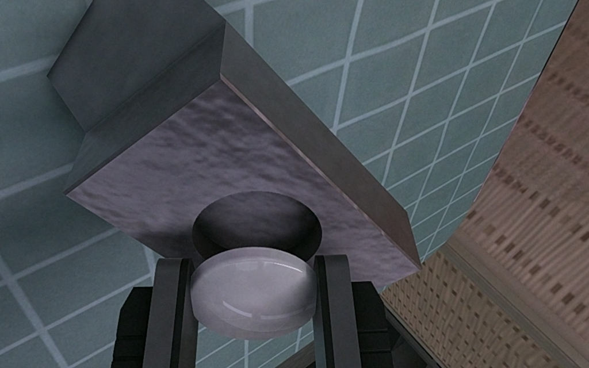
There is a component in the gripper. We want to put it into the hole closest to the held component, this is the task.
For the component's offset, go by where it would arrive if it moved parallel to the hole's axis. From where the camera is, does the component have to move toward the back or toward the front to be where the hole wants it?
front
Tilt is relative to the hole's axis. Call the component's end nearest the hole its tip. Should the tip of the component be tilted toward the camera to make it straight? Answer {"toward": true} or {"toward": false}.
{"toward": true}
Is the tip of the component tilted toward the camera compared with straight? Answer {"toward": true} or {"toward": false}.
{"toward": false}
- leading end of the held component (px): (254, 274)
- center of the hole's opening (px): (257, 237)
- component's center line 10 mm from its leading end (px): (254, 309)
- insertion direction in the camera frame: [-0.04, -0.69, 0.73]
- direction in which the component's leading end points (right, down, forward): [-0.04, -0.64, 0.77]
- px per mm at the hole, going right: 4.3
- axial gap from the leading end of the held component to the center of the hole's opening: 6.3 mm
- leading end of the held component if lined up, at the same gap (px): (257, 258)
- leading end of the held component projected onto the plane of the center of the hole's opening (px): (255, 253)
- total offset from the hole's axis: 5.8 mm
